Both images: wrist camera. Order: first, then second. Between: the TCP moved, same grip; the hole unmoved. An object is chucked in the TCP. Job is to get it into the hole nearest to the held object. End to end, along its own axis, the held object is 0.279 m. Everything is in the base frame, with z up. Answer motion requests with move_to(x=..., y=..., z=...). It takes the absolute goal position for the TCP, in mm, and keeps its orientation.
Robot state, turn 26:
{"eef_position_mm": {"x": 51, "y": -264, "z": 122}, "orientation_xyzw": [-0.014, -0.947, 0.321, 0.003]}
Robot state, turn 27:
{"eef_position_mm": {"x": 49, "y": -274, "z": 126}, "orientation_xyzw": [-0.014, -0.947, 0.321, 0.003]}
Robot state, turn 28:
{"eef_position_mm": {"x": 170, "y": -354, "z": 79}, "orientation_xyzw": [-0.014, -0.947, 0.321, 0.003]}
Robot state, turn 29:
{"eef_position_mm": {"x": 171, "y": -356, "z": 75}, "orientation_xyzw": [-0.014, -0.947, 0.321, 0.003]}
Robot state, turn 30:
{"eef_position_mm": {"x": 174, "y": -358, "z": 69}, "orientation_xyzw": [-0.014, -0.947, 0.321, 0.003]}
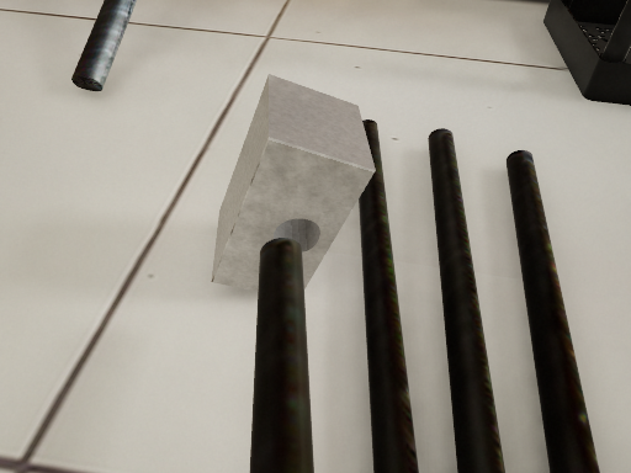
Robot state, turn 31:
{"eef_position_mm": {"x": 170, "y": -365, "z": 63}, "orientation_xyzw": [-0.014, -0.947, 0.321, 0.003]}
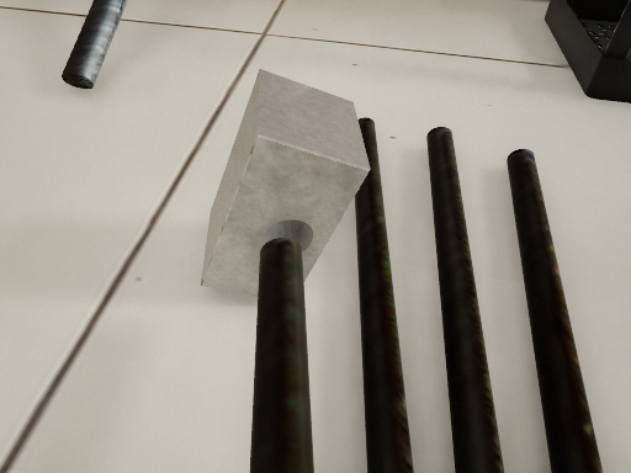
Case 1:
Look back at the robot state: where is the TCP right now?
{"x": 170, "y": -365, "z": 63}

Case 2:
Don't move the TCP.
move_to(x=170, y=-365, z=63)

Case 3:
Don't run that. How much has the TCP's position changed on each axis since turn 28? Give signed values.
{"x": 0, "y": -11, "z": -16}
